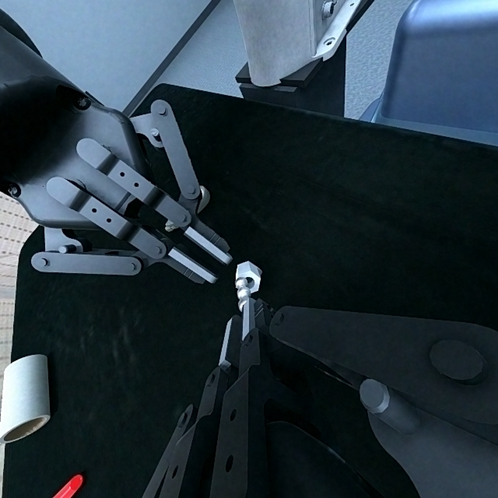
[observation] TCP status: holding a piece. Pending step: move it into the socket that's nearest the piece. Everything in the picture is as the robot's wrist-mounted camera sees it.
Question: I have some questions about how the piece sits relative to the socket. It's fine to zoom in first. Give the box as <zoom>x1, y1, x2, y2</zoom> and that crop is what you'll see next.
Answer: <zoom>180, 230, 280, 330</zoom>
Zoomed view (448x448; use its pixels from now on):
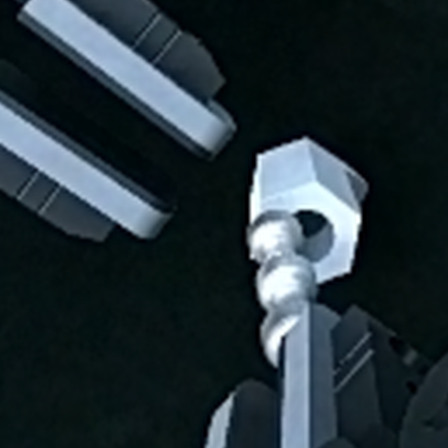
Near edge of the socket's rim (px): (302, 209)
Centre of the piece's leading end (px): (274, 232)

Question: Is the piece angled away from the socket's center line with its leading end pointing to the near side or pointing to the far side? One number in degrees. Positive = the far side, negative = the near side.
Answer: -9

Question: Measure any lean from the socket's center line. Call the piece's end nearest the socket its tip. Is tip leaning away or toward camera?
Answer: toward
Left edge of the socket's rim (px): (277, 241)
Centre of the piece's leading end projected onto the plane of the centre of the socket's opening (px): (273, 229)
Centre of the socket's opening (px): (306, 237)

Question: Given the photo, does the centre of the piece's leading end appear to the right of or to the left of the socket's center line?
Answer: Left

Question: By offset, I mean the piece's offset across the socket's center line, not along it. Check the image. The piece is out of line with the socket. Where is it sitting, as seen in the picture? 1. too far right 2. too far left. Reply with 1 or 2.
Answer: 2
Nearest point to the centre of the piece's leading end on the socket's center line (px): (307, 241)

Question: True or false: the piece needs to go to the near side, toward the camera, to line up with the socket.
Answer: False

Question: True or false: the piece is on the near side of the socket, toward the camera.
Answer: True
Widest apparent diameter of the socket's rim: 58 px
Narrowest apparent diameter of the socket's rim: 54 px
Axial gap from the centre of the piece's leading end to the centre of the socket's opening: 2 mm

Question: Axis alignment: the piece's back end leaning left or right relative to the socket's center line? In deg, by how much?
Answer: Right, 4°
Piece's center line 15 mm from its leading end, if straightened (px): (276, 264)
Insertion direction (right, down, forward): [-0.07, -0.20, 0.98]
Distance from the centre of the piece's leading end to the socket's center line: 7 mm
